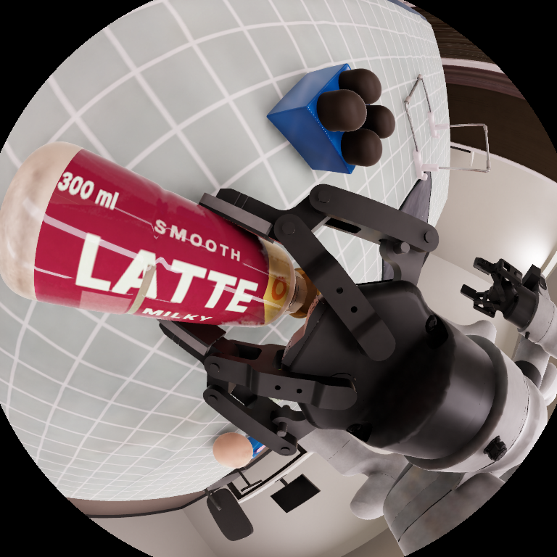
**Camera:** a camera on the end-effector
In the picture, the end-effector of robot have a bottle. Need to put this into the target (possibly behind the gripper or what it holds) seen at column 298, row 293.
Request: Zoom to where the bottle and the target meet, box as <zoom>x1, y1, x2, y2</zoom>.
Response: <zoom>120, 190, 350, 420</zoom>
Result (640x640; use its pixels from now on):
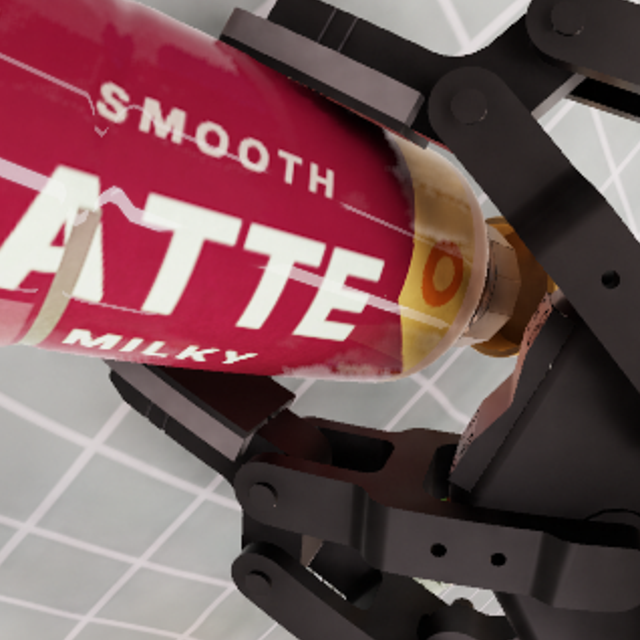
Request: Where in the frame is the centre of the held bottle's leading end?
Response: [464, 283]
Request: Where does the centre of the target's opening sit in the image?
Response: [496, 287]
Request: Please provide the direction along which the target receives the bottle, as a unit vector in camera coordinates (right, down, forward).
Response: [0.71, 0.06, 0.70]
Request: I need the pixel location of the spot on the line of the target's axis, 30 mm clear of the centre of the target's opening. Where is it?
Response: [419, 286]
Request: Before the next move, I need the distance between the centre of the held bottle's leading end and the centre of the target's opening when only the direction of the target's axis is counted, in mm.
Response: 10.0 mm
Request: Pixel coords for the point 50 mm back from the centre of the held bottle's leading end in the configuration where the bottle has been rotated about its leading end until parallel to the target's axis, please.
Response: [311, 280]
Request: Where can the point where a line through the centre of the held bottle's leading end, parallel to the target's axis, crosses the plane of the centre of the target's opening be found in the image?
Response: [488, 284]
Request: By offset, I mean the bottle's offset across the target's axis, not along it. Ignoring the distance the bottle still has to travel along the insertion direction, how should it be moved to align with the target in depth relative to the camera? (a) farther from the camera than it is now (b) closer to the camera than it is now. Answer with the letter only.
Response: b
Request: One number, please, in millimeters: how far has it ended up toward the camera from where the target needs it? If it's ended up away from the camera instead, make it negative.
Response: -3.0 mm
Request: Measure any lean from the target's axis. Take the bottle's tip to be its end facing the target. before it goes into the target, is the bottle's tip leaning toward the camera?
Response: no
